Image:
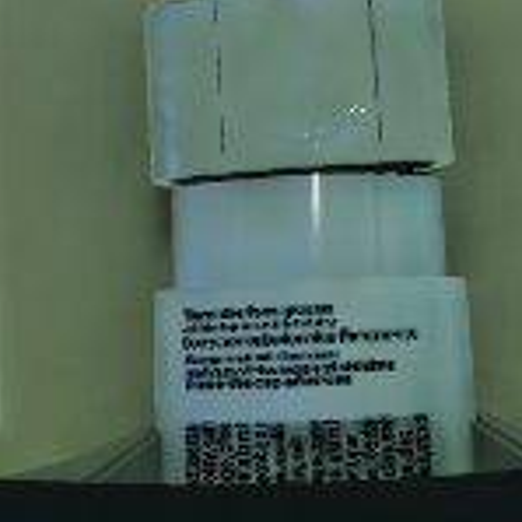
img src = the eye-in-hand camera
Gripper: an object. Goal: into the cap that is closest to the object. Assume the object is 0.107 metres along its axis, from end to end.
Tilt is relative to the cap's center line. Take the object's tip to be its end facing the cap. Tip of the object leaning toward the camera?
No
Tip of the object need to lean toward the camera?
Yes
